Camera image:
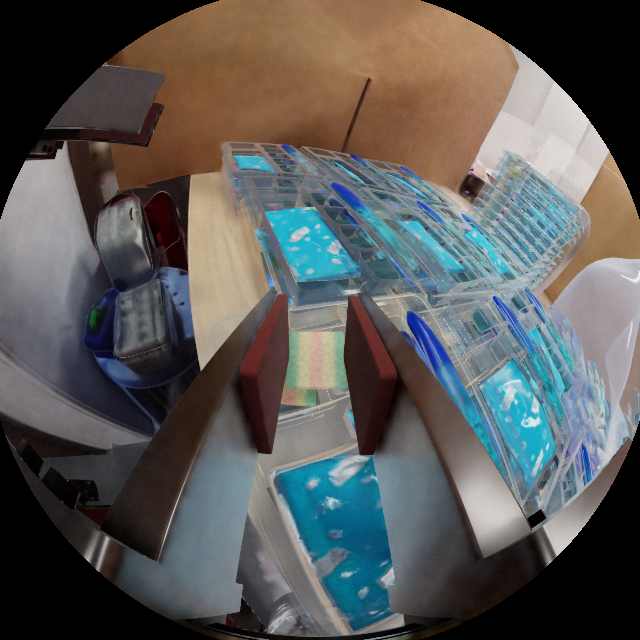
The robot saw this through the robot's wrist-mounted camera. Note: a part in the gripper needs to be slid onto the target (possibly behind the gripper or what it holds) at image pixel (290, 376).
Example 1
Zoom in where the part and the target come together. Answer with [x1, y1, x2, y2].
[240, 310, 380, 450]
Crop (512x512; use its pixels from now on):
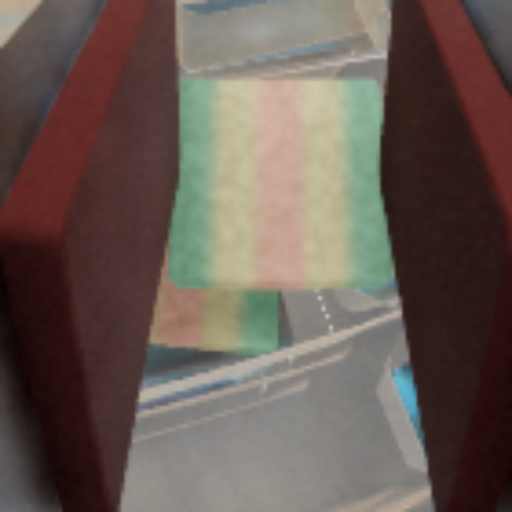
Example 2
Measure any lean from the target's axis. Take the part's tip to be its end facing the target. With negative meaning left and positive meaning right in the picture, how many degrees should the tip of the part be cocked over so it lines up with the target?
-9.5°
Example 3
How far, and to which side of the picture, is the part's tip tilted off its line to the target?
9.5° to the right
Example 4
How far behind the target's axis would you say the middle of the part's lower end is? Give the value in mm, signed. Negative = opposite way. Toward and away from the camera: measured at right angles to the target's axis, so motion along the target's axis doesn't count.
5.2
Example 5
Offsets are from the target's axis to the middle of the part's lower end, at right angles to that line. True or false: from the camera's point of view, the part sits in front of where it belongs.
False
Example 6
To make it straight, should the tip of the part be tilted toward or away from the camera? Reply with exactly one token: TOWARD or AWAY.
TOWARD
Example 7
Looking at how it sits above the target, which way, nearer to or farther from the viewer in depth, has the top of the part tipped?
Toward the viewer
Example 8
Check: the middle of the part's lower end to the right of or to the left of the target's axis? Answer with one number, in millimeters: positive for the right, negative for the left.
6.3
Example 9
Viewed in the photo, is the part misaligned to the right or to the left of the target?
Right
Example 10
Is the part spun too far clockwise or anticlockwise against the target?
anticlockwise
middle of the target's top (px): x=186, y=244
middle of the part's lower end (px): x=279, y=186
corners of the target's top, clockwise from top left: x=100, y=141, x=284, y=167, x=280, y=351, x=75, y=329
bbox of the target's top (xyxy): [75, 141, 284, 351]
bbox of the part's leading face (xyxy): [169, 89, 390, 290]
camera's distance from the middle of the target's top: 9.1 cm
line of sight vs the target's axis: 23.2°
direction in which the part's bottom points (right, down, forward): [-0.04, 0.54, 0.84]
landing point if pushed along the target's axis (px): x=257, y=228
